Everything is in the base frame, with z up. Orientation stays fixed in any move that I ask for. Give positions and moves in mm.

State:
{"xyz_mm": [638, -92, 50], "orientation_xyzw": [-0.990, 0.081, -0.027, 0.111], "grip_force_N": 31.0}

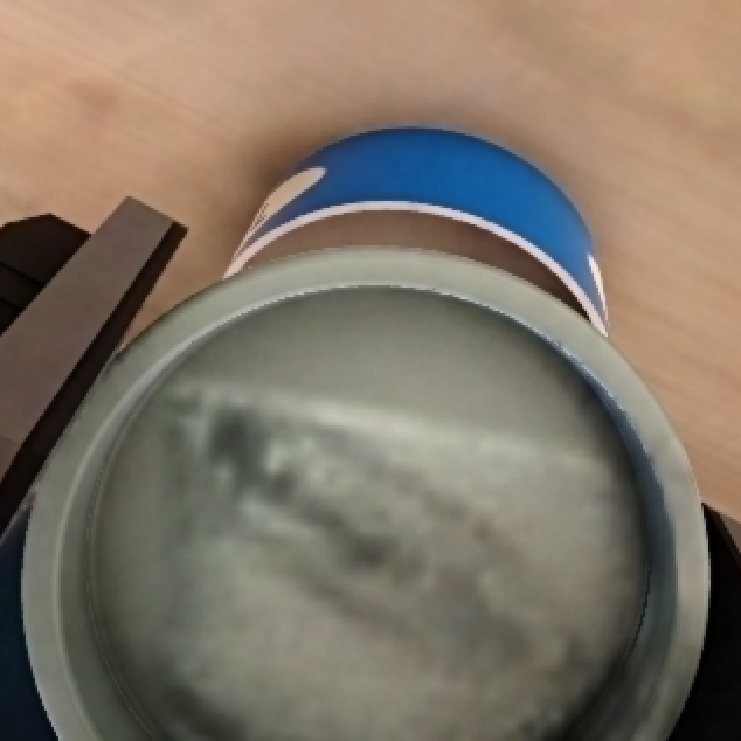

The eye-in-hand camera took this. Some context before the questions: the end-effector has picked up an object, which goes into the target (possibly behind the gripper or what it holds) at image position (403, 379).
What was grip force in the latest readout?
31.0 N

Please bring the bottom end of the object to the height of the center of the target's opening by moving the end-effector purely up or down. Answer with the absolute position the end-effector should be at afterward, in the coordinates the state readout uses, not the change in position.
[638, -92, 15]
